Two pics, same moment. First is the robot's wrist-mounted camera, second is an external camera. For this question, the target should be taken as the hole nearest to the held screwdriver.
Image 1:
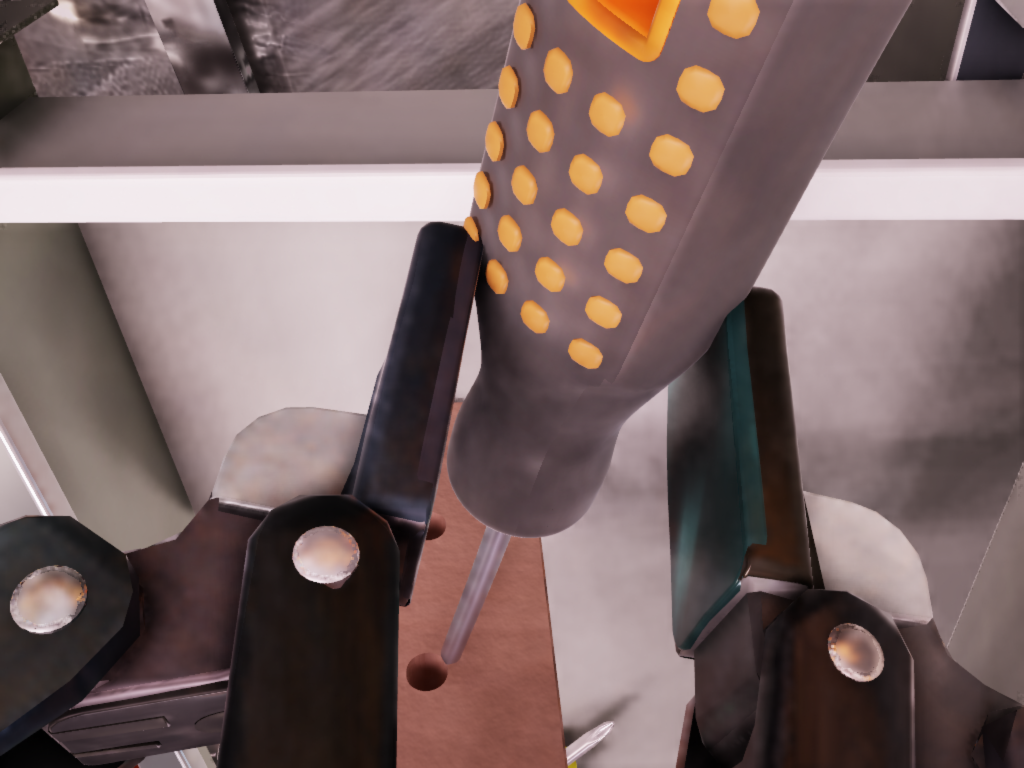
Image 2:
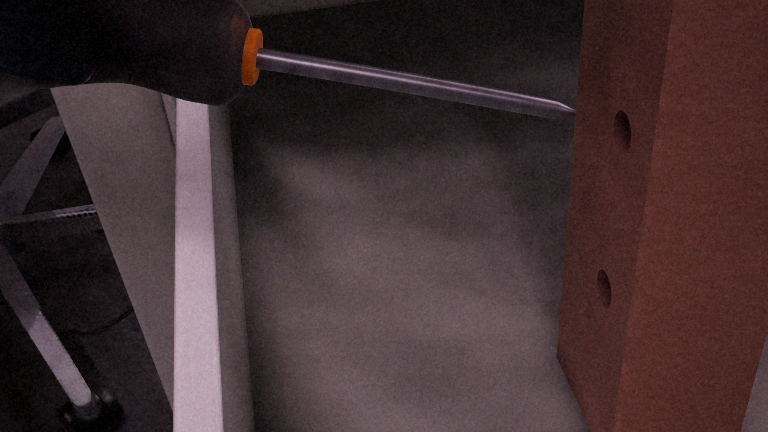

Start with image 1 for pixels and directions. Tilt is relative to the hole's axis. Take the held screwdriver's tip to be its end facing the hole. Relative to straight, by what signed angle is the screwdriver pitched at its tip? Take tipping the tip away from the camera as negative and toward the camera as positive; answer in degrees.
-13°
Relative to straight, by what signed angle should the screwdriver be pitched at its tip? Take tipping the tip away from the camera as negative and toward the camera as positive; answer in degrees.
+13°
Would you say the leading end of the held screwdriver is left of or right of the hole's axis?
Right
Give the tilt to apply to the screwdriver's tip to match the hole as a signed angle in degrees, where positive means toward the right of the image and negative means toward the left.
+10°
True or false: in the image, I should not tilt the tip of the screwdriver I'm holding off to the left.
True
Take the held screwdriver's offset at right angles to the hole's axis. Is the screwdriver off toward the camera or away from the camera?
toward the camera
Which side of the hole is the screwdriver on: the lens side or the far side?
the lens side
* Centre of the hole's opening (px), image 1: (427, 671)
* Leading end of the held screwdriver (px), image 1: (447, 661)
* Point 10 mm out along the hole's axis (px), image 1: (424, 645)
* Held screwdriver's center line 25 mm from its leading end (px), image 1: (467, 610)
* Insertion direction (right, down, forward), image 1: [0.00, 0.77, 0.64]
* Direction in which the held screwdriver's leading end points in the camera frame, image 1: [-0.20, 0.62, 0.76]
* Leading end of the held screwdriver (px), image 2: (575, 112)
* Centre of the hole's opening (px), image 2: (622, 132)
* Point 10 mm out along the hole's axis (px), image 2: (577, 137)
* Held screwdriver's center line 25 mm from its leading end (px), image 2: (461, 94)
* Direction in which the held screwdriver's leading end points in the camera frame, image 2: [0.99, 0.16, 0.03]
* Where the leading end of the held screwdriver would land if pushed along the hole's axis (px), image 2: (615, 107)
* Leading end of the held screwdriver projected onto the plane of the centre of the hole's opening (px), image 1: (449, 684)
